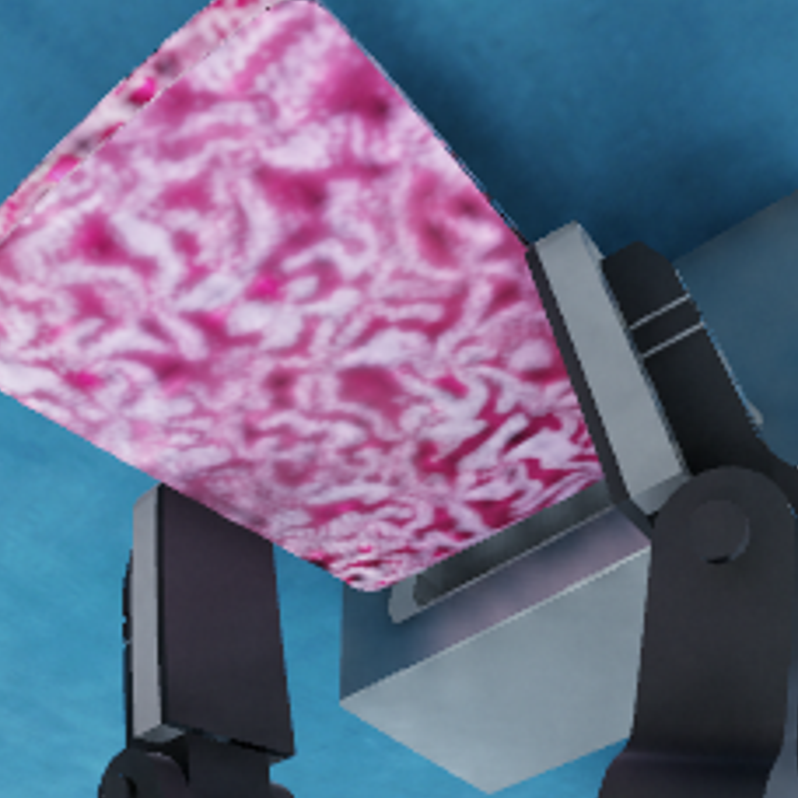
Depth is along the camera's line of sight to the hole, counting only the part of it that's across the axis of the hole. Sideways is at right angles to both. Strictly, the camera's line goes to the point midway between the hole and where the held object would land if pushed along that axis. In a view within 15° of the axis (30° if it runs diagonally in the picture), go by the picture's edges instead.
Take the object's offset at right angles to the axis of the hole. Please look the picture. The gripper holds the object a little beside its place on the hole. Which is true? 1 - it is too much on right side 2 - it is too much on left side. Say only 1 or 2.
2
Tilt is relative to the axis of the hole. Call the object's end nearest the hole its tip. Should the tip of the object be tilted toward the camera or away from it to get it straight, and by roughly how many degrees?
Toward the camera, 14°
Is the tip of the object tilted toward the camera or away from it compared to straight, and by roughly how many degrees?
Away from the camera, 14°
